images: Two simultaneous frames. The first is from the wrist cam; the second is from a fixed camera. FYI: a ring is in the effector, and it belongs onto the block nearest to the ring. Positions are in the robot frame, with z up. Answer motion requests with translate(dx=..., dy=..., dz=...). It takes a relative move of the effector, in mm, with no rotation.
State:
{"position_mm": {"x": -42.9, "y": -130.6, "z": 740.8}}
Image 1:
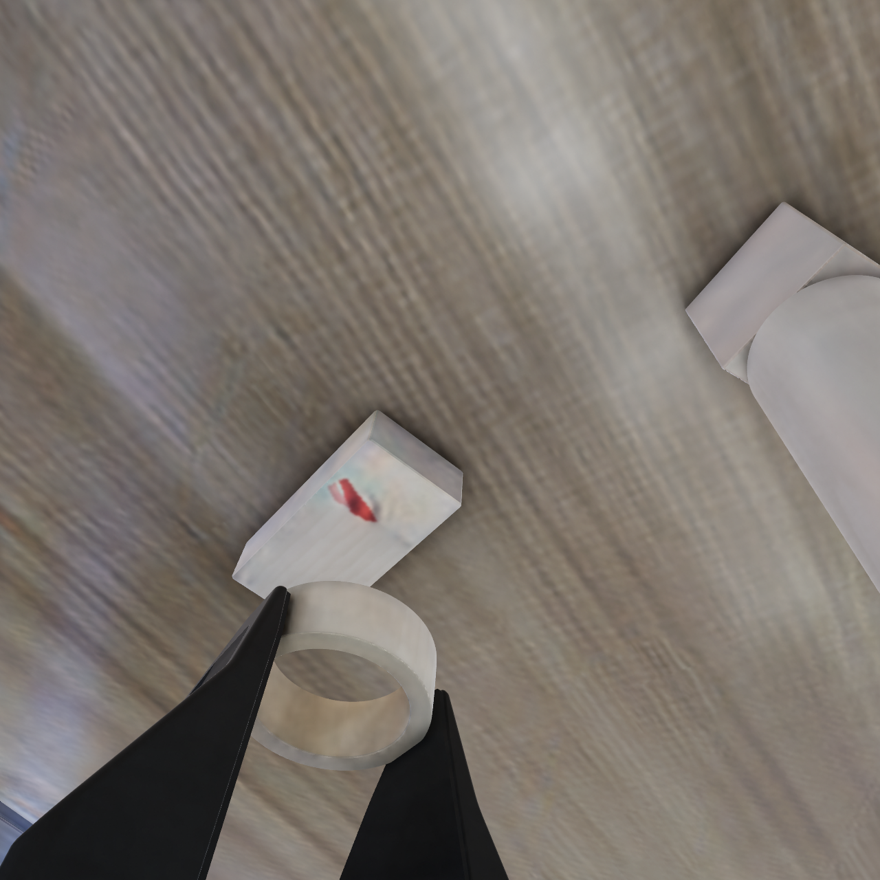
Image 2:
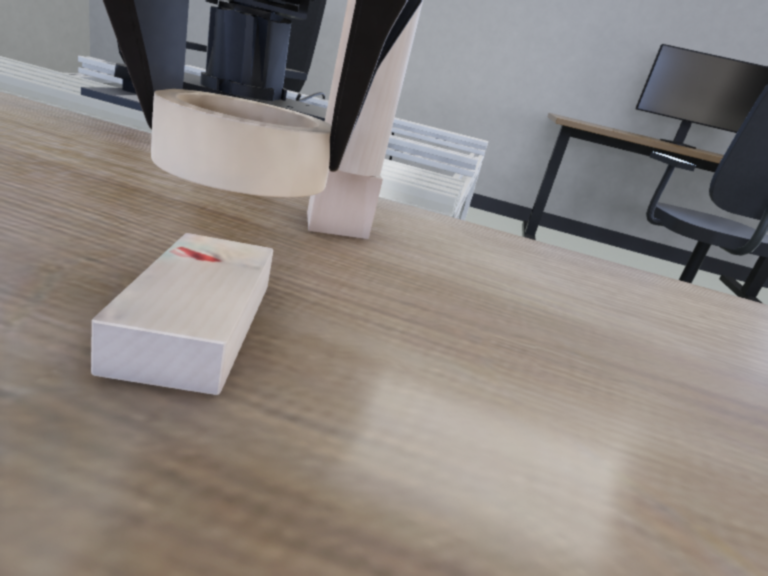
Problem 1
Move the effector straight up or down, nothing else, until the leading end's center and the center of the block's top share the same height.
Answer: translate(dx=0.0, dy=0.0, dz=-30.7)
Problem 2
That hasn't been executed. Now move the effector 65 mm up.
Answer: translate(dx=0.0, dy=0.0, dz=65.0)
